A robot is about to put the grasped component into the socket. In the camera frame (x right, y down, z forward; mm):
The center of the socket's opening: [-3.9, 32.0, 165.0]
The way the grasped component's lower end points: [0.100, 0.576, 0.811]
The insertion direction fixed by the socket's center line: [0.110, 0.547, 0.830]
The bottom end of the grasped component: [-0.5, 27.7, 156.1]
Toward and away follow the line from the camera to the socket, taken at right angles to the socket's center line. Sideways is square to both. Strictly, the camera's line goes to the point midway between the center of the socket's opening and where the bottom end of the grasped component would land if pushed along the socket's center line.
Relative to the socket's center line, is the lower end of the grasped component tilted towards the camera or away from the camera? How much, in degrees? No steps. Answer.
2° towards

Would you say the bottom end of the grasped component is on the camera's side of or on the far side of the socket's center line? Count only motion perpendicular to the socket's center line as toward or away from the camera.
Camera's side

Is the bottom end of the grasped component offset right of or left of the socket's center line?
Right

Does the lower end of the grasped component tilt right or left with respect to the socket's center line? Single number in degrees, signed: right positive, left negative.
-1
